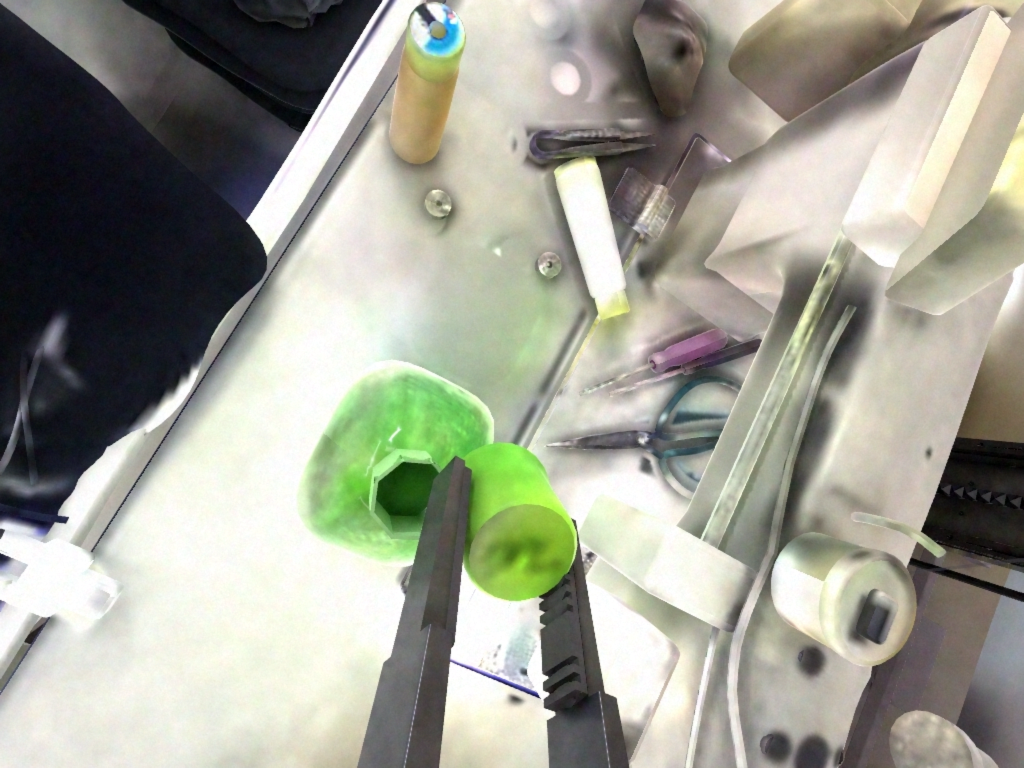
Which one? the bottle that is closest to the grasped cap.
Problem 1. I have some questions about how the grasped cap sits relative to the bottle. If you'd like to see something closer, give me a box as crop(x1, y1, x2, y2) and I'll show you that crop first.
crop(340, 310, 700, 670)
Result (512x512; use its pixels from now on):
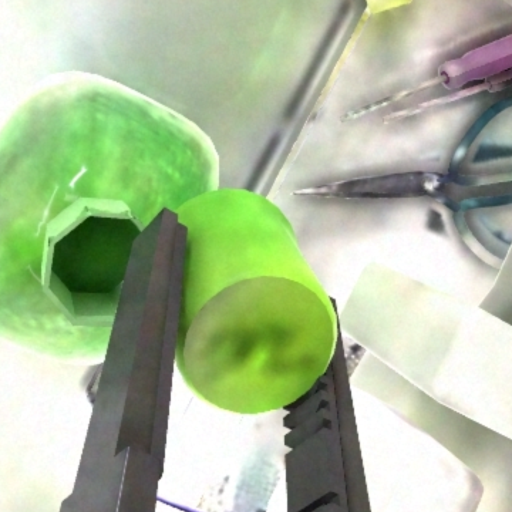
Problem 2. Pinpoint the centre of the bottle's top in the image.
(104, 269)
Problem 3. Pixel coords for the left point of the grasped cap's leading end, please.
(145, 263)
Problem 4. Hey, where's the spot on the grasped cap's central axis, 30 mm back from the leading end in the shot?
(255, 327)
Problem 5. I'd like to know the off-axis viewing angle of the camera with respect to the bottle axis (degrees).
14°
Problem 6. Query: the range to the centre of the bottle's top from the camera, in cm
18.5 cm
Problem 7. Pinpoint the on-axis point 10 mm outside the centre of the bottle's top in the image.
(109, 278)
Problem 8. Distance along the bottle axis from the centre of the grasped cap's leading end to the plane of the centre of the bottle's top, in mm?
Can't tell exactly from nearly end-on: probably 2 to 22 mm. A side view would settle it.
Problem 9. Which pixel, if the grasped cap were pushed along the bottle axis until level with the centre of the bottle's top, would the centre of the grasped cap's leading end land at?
(207, 247)
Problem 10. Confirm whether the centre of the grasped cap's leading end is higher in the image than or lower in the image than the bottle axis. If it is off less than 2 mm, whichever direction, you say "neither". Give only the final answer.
higher
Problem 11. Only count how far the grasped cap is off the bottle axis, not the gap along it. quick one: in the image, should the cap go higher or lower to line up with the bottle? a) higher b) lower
b
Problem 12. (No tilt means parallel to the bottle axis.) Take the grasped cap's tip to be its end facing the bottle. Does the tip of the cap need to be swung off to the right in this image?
No.
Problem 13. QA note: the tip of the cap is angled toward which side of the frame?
Right
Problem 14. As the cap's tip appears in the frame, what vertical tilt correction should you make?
Tip tilted down
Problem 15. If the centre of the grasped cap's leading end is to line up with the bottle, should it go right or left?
left
